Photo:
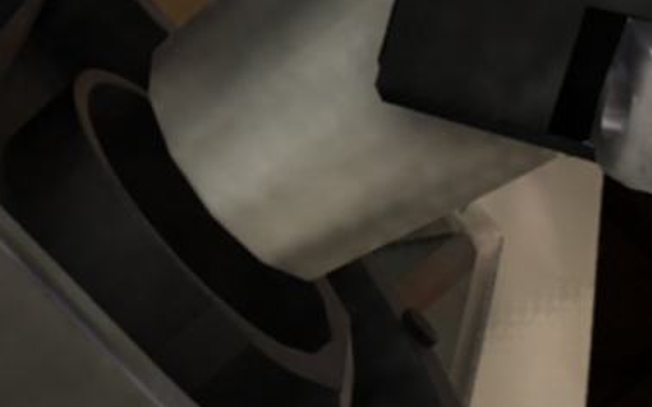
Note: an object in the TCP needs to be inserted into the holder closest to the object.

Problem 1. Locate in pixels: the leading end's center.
(240, 163)
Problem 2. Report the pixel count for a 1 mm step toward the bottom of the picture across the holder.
7.7
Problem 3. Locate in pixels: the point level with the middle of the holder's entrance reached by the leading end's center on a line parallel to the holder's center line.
(198, 199)
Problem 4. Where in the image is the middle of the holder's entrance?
(209, 218)
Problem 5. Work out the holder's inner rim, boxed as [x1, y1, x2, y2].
[87, 83, 327, 357]
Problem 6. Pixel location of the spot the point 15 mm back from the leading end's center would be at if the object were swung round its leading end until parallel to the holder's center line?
(325, 89)
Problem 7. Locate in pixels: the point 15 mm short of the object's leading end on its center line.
(328, 100)
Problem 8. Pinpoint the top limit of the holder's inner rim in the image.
(94, 85)
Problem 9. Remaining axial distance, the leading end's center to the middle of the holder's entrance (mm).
7.6 mm
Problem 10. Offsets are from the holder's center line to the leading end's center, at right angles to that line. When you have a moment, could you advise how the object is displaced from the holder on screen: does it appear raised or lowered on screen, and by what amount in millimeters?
Raised, 2.8 mm
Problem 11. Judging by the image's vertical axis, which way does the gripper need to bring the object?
Down
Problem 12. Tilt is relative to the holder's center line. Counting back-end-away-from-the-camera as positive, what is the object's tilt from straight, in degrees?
-7 degrees
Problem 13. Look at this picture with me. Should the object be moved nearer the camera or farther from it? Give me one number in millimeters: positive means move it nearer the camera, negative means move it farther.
+1.7 mm
